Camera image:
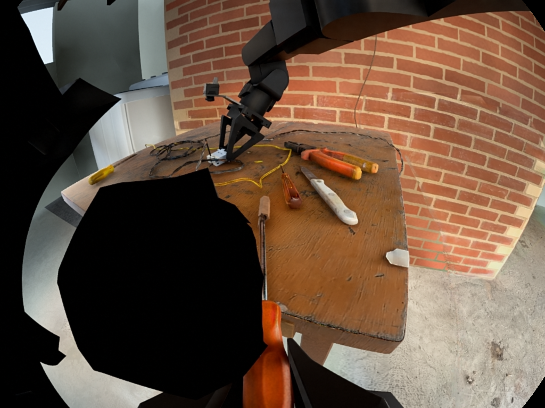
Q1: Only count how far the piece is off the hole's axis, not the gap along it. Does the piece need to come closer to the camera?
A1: No.

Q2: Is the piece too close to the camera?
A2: Yes.

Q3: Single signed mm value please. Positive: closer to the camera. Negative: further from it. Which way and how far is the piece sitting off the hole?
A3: 7.3

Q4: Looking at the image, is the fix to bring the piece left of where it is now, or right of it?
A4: The fix is to bring it right.

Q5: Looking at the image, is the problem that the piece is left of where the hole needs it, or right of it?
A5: It's left of it.

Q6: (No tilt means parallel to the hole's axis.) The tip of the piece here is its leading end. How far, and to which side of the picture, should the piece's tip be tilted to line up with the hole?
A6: 3.8° to the right

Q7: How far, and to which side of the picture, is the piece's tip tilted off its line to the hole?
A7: 3.8° to the left
